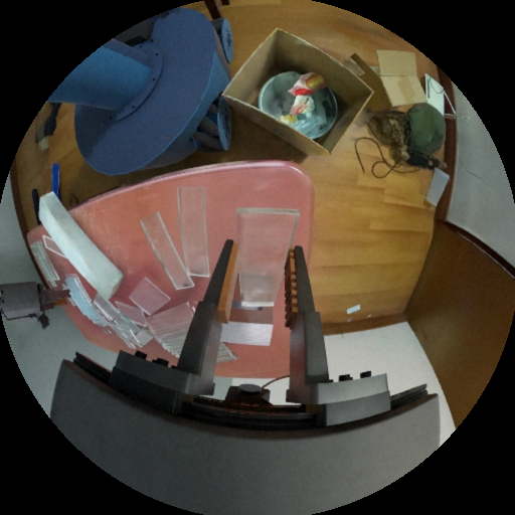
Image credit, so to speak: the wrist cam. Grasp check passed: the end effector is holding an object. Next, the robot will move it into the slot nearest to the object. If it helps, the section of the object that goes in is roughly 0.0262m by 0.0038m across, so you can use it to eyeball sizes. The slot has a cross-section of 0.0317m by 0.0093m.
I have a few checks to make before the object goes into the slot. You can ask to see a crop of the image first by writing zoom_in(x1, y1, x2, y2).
zoom_in(170, 150, 360, 340)
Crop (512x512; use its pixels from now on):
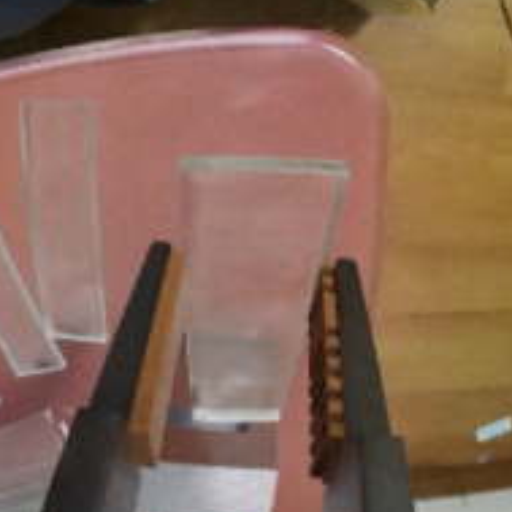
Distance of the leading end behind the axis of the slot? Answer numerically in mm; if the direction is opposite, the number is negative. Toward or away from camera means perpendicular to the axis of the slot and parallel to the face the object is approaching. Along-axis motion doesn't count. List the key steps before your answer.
Leading end at [236, 415], slot at [199, 418]
Gap along the axis ≈ 3.2 mm
Pushed straight in, it lands at [235, 422]
Its miss has a component of 3.1 px toward the viewer
Scale that way ≈ 2.28 px/mm
Offset = 3.1 / 2.28 = 1.4 mm
So: -1.4
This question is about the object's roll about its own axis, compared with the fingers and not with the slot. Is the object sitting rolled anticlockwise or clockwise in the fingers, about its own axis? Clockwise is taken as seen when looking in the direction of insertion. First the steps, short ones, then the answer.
Across its leading end, its midline runs from [193, 415] to [278, 415]
Square in the fingers, that would run from [193, 411] to [278, 419]
So it's rolled about 6° anticlockwise
So: anticlockwise
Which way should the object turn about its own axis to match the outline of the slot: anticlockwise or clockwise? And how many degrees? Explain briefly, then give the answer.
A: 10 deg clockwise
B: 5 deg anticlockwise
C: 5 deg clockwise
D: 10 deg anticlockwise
Across its leading end, its midline runs from [193, 415] to [278, 415]
Matched to the slot, that would run from [193, 411] to [278, 418]
So it's rolled about 5° anticlockwise
So: C
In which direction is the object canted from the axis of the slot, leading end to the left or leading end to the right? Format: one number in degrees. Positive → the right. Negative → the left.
0
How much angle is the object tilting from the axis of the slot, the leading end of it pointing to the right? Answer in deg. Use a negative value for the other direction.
0
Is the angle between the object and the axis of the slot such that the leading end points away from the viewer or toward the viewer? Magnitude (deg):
away, 21 deg
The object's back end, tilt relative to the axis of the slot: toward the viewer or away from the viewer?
toward
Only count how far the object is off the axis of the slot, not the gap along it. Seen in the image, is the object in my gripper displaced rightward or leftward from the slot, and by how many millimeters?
Rightward, 11.2 mm
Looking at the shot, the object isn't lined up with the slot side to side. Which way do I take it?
Left
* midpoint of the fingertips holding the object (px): [251, 281]
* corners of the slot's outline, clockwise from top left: [152, 403], [250, 411], [249, 433], [146, 424]
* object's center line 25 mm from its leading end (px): [239, 377]
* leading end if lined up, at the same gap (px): [199, 411]
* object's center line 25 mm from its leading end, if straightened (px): [240, 351]
